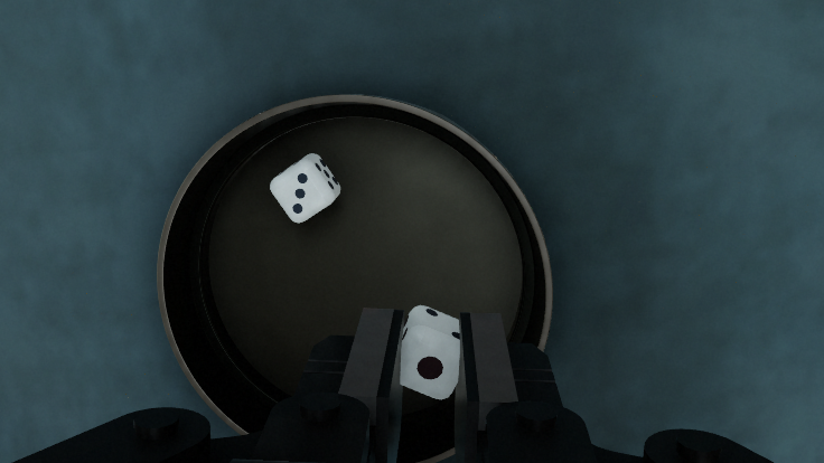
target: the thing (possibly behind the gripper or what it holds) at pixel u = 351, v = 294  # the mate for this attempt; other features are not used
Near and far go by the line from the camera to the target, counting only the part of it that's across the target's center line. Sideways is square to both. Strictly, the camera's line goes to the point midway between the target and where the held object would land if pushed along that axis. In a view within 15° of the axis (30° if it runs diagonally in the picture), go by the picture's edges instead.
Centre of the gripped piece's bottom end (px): (431, 336)
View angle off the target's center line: 21°
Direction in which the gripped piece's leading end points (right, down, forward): [0.02, -0.34, 0.94]
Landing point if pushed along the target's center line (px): (446, 275)
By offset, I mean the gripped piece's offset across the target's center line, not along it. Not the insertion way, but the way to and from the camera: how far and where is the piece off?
12 mm too close to the camera
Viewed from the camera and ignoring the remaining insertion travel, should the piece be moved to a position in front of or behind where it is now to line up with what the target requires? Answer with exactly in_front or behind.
behind
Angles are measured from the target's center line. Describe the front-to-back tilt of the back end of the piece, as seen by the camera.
Leaning away from the camera
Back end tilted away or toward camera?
away
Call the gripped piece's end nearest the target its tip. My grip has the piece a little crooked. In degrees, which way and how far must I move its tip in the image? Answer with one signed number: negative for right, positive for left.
-6°
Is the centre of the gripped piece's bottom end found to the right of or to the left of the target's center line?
Right
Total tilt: 7°
